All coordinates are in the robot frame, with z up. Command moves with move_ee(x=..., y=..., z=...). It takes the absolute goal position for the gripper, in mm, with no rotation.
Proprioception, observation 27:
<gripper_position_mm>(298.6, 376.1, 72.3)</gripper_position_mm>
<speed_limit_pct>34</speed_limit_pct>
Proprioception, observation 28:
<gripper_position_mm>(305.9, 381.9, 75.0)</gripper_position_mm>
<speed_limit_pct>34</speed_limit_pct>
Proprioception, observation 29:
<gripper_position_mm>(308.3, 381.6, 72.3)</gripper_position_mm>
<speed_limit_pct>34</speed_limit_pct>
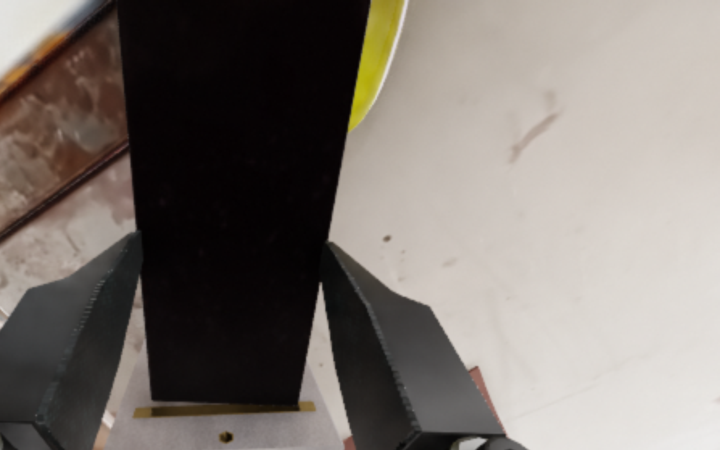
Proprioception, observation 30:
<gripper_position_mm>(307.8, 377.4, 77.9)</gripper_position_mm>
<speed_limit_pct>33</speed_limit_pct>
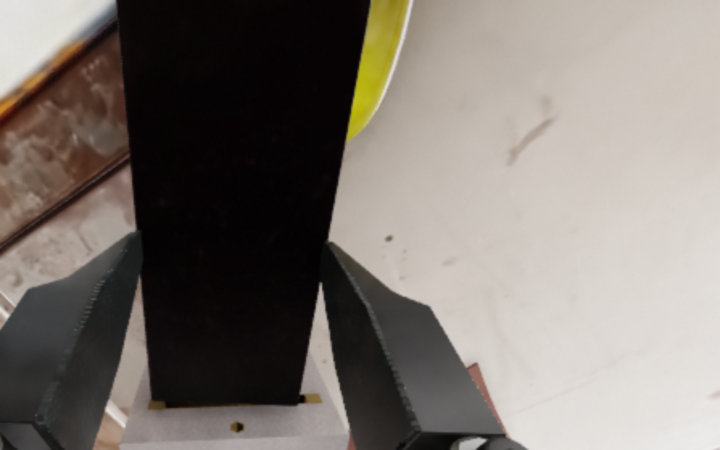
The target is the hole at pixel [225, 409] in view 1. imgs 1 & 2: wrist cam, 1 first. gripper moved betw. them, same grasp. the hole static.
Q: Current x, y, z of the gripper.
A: (307.8, 377.4, 77.9)
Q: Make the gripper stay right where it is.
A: move_ee(x=307.8, y=377.4, z=77.9)
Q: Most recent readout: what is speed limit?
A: 33%
